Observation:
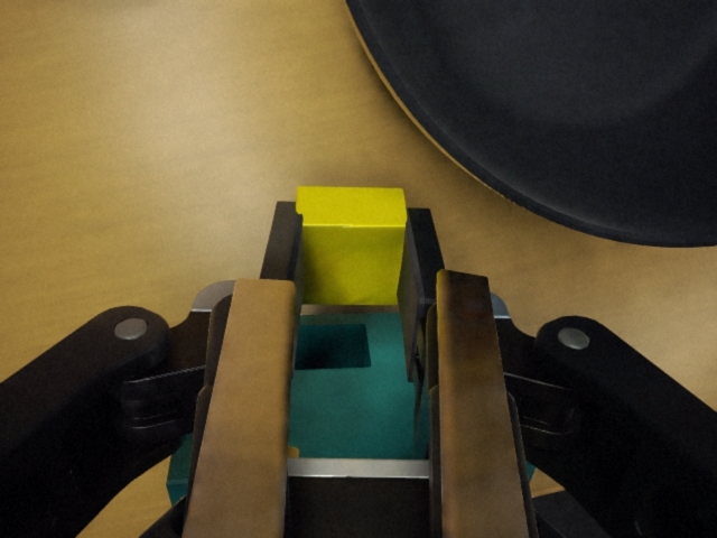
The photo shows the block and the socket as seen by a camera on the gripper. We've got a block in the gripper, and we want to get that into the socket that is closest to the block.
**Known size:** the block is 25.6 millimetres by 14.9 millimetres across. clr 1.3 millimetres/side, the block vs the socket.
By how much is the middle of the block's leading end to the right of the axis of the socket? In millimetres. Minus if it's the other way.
7.0
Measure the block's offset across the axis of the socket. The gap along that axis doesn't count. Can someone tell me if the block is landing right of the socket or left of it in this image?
It's landing right of it.
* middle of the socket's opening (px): [320, 346]
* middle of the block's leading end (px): [347, 284]
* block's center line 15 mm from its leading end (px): [349, 241]
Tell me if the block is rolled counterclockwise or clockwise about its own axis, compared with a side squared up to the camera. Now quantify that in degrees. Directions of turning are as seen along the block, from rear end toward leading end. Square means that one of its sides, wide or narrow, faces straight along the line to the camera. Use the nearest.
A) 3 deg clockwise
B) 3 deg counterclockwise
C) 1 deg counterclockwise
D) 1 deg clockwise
B
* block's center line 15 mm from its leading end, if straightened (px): [348, 238]
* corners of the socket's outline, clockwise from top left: [272, 326], [365, 323], [371, 367], [270, 371]
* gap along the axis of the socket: 26.7 mm
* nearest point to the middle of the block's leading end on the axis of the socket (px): [320, 275]
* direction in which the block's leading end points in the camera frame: [-0.05, 0.72, 0.69]
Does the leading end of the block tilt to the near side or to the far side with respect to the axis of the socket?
far side
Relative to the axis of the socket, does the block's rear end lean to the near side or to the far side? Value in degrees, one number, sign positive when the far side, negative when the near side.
-4
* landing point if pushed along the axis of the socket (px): [344, 355]
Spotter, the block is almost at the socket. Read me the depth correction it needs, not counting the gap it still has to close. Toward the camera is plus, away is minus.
-3.5 mm
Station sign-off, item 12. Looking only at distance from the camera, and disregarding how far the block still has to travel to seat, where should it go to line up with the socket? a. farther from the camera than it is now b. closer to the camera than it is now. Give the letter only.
a
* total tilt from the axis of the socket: 4 deg
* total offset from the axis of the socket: 7.8 mm
